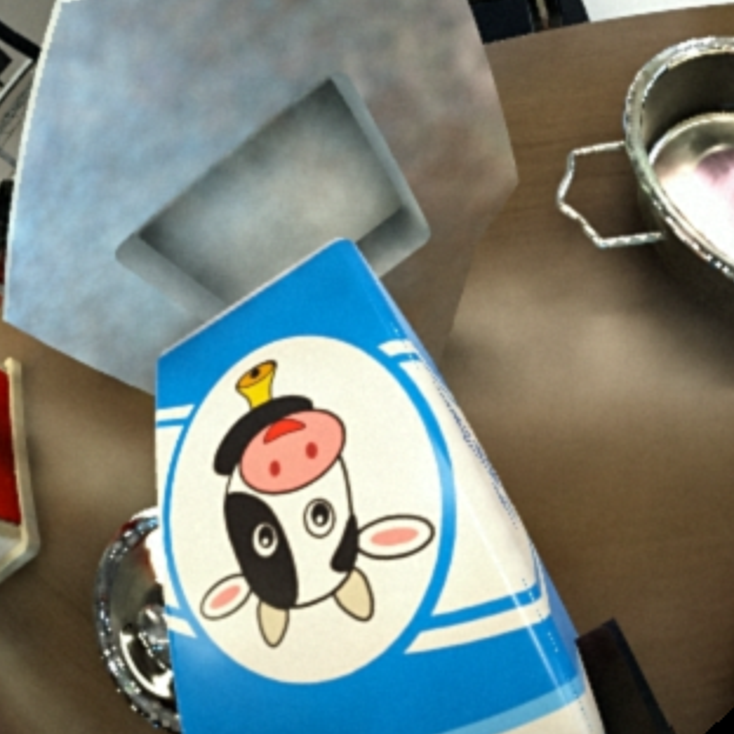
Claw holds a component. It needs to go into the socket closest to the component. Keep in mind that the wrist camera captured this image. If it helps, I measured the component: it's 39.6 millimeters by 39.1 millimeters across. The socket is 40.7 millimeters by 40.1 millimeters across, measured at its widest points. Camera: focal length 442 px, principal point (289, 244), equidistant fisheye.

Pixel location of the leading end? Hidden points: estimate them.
(301, 353)
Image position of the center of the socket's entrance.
(294, 244)
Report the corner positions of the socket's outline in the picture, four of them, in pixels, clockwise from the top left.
(105, 255), (341, 64), (434, 236), (264, 359)
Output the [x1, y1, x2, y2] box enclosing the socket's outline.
[105, 64, 434, 359]
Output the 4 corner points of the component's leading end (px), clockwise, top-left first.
(152, 352), (340, 227), (424, 348), (274, 434)
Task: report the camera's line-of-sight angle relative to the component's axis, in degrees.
49.0°
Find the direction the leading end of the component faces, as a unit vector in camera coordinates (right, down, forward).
[-0.20, -0.54, 0.82]
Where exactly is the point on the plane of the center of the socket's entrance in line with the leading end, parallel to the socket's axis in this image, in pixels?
(293, 336)
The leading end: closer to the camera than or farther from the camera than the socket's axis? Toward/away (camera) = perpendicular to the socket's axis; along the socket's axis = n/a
farther
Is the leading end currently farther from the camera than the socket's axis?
yes
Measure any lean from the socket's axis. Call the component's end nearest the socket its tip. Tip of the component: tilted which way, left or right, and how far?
5.2° to the right
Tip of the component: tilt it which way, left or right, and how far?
5.2° to the left
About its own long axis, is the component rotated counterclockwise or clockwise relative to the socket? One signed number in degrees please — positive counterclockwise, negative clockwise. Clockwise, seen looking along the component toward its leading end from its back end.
-1.4
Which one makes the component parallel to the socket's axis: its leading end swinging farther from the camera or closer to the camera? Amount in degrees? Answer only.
closer, 8.7°
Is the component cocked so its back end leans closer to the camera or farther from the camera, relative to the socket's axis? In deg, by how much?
closer, 8.7°
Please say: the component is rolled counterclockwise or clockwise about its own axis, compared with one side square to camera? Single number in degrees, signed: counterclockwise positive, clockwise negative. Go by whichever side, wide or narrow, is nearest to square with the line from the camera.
20.8
